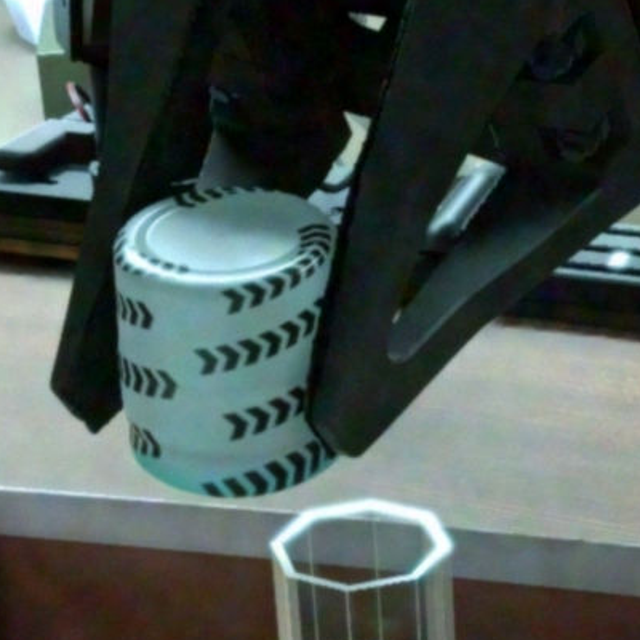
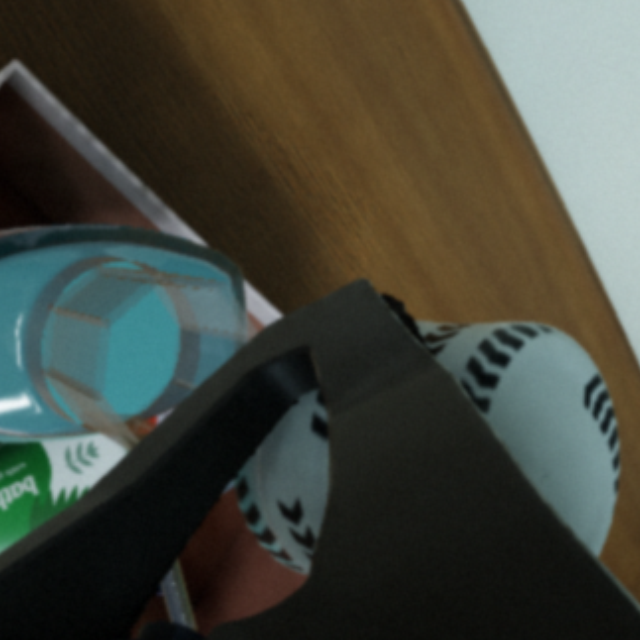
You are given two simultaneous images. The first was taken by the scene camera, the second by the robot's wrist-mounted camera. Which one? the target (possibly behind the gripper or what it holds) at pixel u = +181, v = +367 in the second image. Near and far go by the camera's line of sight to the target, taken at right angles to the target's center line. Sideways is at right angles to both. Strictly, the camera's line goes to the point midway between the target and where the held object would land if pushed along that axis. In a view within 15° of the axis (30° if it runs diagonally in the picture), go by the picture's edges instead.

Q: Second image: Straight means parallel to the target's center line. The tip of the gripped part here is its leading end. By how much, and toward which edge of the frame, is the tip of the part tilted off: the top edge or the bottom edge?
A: 7° toward the bottom edge
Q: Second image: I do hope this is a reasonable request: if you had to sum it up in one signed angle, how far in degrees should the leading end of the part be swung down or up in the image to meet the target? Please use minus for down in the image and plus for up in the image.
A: +7°
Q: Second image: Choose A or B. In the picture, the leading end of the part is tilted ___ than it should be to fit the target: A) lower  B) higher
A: A
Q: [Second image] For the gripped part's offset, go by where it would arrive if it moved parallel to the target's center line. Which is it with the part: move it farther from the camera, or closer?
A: Move it closer to the camera, 16.3 mm.
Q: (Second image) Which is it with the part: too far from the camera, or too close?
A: Too far from the camera, 16.3 mm.
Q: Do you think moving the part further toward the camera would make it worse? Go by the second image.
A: No
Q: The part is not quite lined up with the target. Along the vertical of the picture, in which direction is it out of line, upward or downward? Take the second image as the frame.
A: Downward
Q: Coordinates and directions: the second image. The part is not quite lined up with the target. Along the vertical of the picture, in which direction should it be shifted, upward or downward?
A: Upward
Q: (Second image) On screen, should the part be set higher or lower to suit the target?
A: higher
